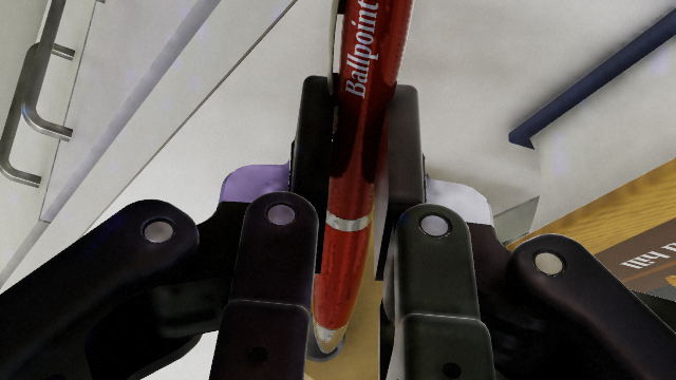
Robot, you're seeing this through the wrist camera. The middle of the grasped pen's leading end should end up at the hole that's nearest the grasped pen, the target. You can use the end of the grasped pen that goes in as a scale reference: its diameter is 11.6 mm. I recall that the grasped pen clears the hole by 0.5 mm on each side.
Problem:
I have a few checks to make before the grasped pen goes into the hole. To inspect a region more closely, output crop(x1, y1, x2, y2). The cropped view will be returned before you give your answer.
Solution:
crop(210, 200, 390, 380)
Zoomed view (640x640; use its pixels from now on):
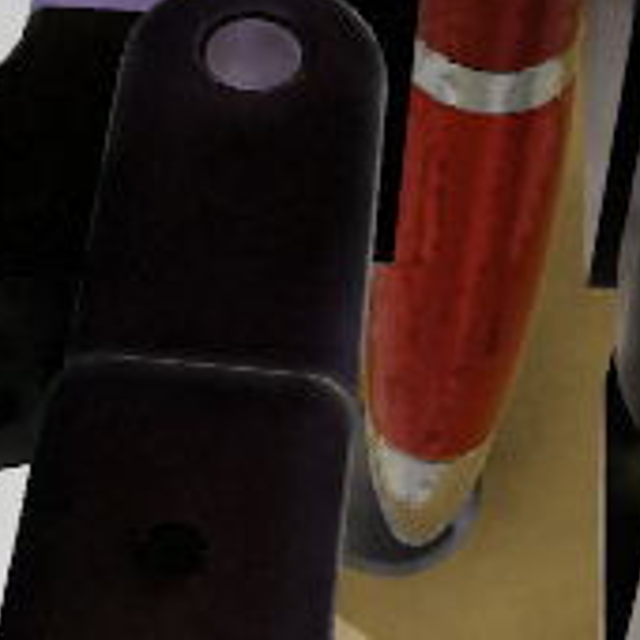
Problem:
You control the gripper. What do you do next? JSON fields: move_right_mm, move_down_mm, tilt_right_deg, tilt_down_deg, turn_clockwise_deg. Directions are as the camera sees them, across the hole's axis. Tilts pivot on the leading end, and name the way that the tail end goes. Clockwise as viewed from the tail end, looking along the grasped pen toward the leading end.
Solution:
{"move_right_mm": -1.9, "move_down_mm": -3.7, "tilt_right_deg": -4, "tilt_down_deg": 22, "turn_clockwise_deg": 0}
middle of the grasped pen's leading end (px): (414, 527)
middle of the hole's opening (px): (390, 486)
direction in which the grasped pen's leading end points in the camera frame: [-0.10, 0.73, 0.67]
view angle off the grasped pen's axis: 35.9 degrees
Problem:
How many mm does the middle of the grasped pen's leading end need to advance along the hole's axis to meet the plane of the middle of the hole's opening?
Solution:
Can't tell exactly when looking along the axis: probably 0 to 18 mm. A side view would help.
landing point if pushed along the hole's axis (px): (414, 531)
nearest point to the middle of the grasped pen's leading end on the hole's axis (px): (391, 481)
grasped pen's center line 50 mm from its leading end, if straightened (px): (434, 329)
